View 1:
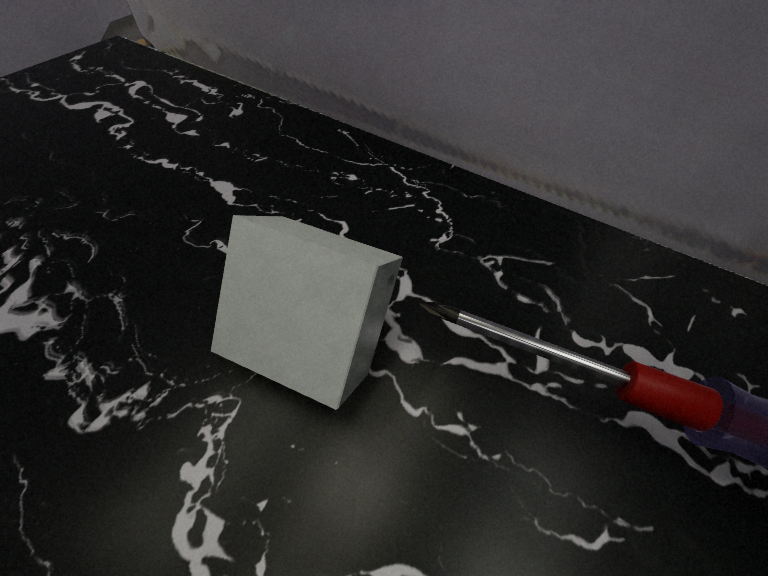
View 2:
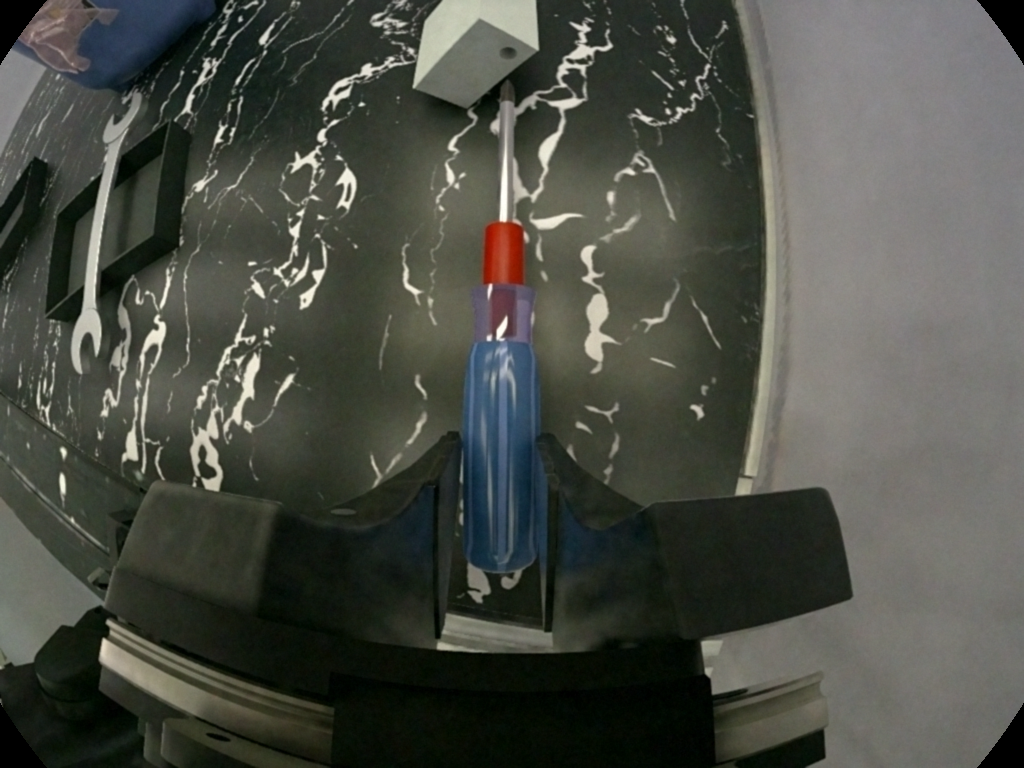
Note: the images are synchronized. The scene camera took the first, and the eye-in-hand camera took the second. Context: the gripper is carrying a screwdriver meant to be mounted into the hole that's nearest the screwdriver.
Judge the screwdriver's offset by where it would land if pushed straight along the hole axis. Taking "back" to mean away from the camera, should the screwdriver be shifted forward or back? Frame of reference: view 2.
forward
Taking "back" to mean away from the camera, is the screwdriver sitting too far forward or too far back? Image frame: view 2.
too far back
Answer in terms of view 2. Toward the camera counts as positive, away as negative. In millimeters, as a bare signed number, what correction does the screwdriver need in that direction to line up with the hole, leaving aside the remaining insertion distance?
5.3
